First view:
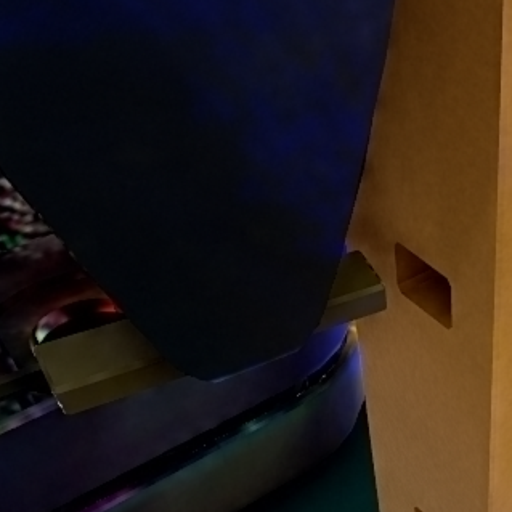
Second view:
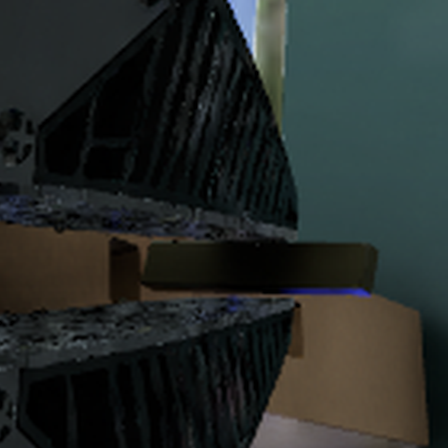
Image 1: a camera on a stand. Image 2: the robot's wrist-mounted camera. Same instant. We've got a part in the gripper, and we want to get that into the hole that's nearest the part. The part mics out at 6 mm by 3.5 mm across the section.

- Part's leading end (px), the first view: (374, 279)
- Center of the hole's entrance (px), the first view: (423, 286)
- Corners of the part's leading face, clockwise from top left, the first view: (359, 246), (387, 284), (389, 311), (361, 273)
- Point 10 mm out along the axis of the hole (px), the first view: (343, 324)
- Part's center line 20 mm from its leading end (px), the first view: (168, 343)
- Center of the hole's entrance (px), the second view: (125, 274)
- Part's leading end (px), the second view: (150, 266)
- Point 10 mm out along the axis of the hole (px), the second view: (195, 259)
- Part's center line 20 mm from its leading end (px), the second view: (296, 268)
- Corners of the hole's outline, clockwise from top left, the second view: (109, 235), (139, 245), (140, 313), (109, 304)
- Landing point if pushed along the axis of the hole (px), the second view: (110, 274)
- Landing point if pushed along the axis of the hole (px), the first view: (418, 258)
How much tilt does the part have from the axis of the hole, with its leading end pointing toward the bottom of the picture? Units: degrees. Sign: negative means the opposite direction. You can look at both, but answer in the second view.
-11.4
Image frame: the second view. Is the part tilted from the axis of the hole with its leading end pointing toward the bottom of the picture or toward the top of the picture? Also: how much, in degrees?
11.4° up
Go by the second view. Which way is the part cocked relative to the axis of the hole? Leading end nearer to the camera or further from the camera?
Further
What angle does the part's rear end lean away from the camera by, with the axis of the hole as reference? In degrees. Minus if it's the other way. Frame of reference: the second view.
-2.3
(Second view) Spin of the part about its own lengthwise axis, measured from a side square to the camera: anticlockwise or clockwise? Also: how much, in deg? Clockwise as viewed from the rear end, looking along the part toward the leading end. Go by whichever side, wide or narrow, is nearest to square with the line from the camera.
Can't tell exactly from this view: probably between 41.0° clockwise and 13.0° clockwise. I'd look again from closer, or from another side.
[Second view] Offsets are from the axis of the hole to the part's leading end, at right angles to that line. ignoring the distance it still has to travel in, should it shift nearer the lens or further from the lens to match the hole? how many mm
further from the lens, 3.1 mm
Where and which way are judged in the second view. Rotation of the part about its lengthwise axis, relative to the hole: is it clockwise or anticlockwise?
Clockwise
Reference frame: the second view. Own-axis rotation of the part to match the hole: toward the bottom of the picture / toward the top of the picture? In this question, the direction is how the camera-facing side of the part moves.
Down
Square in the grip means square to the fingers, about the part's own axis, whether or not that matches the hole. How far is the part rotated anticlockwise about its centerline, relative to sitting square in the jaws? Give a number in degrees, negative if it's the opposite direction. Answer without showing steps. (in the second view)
-16.9
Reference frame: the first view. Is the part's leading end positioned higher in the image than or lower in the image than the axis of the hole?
Higher
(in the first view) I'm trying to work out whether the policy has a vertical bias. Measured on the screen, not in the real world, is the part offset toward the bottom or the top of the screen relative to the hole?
Top
